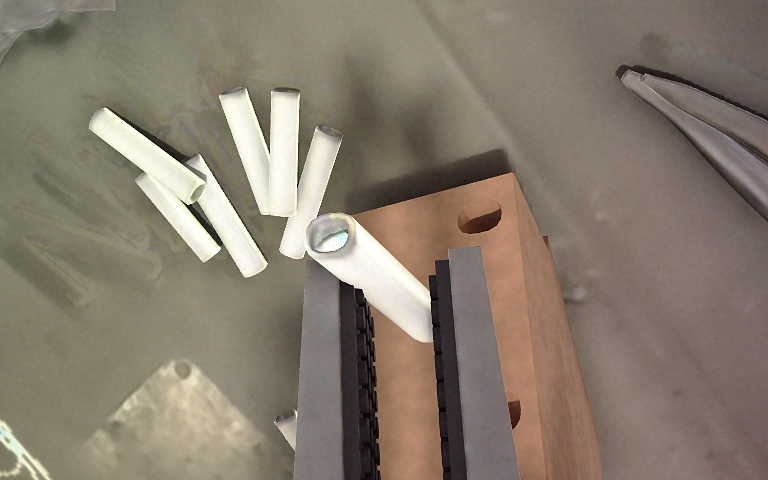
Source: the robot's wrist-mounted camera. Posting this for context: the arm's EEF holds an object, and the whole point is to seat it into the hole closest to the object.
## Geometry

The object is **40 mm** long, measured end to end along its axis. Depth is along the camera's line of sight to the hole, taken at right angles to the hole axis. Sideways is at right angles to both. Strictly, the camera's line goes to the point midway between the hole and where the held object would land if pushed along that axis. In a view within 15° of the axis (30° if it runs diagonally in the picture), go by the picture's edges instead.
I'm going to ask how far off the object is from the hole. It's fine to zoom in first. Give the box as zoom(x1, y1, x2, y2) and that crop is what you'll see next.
zoom(230, 50, 660, 480)
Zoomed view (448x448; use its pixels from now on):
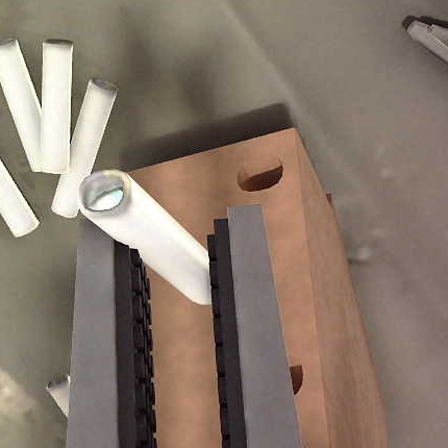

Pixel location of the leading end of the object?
(210, 286)

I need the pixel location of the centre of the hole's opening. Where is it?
(275, 377)

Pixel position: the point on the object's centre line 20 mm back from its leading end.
(163, 245)

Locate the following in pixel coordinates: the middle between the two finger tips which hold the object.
(176, 263)

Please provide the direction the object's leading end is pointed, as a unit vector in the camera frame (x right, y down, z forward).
[0.37, 0.37, 0.85]

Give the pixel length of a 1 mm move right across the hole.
5.2

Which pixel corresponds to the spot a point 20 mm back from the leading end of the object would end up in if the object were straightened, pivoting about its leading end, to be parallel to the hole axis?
(162, 214)

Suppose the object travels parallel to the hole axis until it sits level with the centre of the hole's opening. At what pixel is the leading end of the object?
(283, 394)

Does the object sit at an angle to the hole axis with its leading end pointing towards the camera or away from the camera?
away

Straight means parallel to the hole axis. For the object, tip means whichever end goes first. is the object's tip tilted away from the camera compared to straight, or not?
yes

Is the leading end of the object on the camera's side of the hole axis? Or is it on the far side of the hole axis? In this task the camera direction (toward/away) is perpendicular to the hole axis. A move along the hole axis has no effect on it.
camera's side

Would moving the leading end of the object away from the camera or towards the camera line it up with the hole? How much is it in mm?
4 mm away
